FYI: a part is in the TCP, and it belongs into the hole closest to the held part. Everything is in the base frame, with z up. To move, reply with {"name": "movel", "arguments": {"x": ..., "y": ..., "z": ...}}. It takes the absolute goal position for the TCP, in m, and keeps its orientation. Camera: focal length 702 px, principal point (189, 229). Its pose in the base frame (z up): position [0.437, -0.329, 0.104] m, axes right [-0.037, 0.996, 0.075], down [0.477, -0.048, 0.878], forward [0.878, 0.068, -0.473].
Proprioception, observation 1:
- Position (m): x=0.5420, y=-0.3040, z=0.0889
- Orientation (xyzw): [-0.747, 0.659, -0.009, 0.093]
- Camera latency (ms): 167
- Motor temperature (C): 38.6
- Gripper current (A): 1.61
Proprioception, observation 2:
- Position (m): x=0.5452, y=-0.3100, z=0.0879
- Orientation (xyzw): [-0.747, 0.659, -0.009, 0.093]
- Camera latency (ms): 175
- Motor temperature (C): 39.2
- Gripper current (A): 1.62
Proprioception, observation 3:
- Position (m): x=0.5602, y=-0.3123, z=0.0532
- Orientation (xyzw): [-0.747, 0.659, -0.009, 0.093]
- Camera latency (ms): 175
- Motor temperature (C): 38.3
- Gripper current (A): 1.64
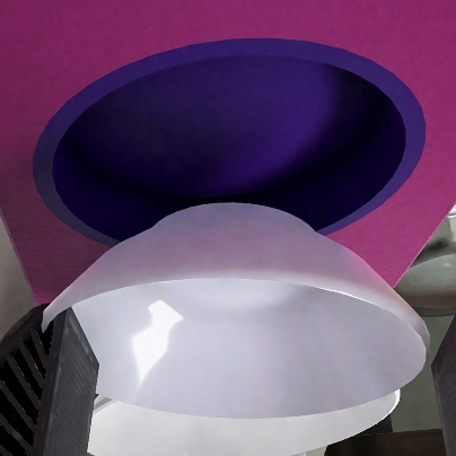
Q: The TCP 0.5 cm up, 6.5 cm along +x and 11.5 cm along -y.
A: {"name": "movel", "arguments": {"x": 0.6252, "y": -0.4273, "z": 0.0582}}
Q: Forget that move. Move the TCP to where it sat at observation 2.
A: {"name": "movel", "arguments": {"x": 0.5452, "y": -0.3100, "z": 0.0879}}
